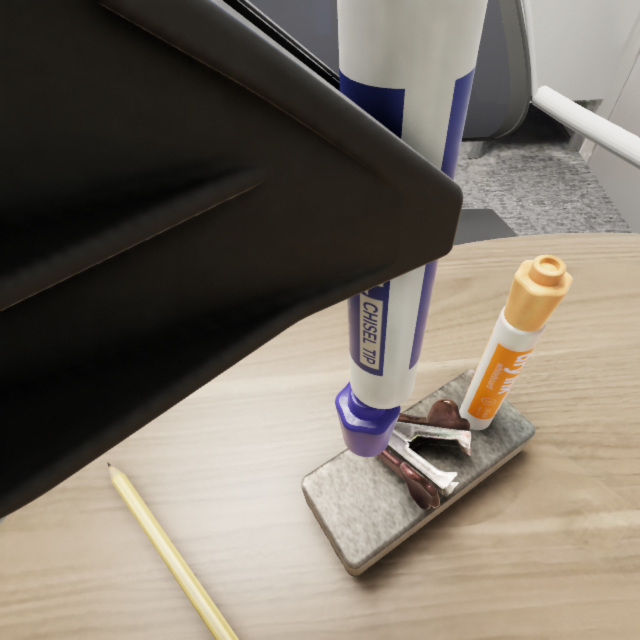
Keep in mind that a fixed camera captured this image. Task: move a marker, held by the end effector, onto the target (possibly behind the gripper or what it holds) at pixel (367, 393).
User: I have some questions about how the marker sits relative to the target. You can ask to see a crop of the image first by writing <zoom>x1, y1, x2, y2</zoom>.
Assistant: <zoom>260, 290, 460, 490</zoom>
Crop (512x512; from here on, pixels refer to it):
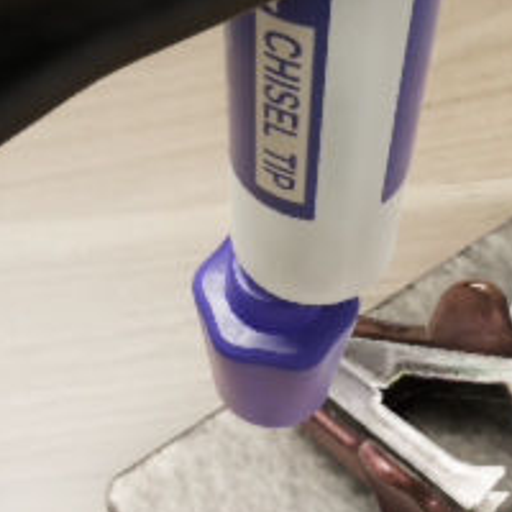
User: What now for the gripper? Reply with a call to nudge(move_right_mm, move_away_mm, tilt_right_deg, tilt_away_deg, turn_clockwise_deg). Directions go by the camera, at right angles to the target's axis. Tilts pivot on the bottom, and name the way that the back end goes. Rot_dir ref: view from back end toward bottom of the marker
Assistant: nudge(-3.6, -1.6, 0, -1, 0)
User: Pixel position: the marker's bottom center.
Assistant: [312, 232]
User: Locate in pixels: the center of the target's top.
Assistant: [276, 263]
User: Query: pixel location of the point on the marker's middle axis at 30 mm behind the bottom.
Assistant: [326, 51]
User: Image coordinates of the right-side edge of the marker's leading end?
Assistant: [394, 239]
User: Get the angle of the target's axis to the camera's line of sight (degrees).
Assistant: 29°
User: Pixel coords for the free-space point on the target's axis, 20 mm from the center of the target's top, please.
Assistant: [280, 162]
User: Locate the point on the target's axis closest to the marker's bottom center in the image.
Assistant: [277, 242]
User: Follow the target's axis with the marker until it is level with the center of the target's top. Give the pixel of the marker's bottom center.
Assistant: [310, 254]
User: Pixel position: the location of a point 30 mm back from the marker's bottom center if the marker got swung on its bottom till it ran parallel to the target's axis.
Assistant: [328, 55]
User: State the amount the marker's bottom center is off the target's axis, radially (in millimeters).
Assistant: 4.0 mm
